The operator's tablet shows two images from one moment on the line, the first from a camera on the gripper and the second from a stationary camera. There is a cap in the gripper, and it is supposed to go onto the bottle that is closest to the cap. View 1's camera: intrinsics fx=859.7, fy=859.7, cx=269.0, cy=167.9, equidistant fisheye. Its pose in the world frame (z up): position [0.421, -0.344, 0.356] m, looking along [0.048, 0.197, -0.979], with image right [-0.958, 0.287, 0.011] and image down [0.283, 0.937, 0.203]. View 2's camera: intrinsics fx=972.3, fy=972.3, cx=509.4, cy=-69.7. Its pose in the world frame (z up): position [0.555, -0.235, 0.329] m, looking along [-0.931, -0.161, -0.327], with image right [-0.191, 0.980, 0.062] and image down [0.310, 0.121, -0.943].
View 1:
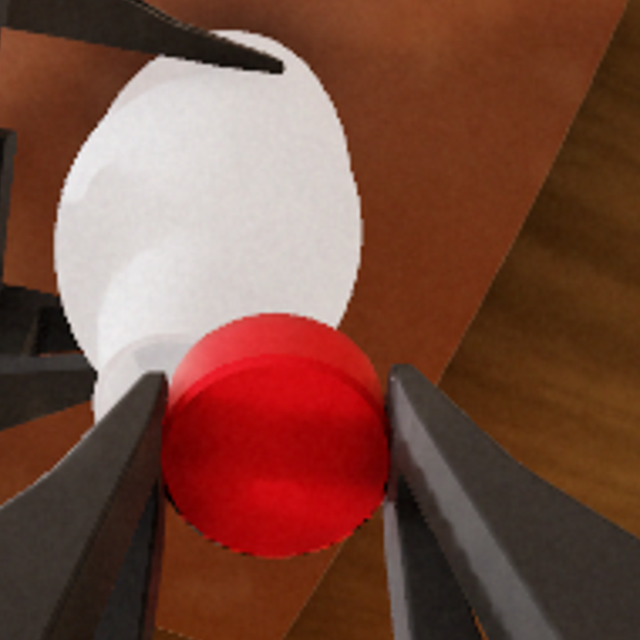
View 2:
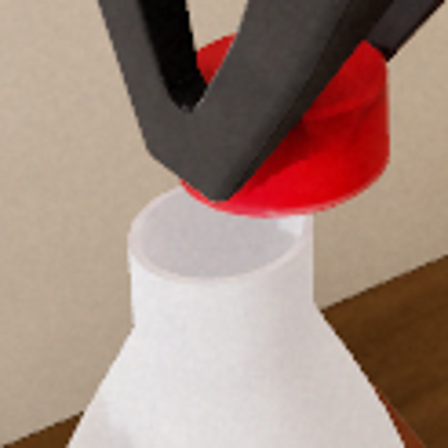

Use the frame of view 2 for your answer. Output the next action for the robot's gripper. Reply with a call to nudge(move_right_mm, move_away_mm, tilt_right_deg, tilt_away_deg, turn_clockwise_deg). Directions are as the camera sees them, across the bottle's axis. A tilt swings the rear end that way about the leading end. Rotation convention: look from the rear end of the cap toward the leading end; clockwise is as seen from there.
nudge(-9.0, -11.3, 1, -1, 0)
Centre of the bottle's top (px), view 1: (175, 409)
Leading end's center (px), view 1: (274, 412)
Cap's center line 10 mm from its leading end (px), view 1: (275, 446)
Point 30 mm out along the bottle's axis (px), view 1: (153, 527)
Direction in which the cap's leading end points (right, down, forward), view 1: [-0.01, -0.18, 0.98]
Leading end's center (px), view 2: (285, 158)
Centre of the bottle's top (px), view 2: (223, 225)
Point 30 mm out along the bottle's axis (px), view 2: (215, 28)
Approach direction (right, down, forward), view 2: [-0.06, 0.94, 0.33]
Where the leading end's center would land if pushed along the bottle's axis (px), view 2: (286, 173)
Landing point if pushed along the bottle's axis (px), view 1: (274, 404)
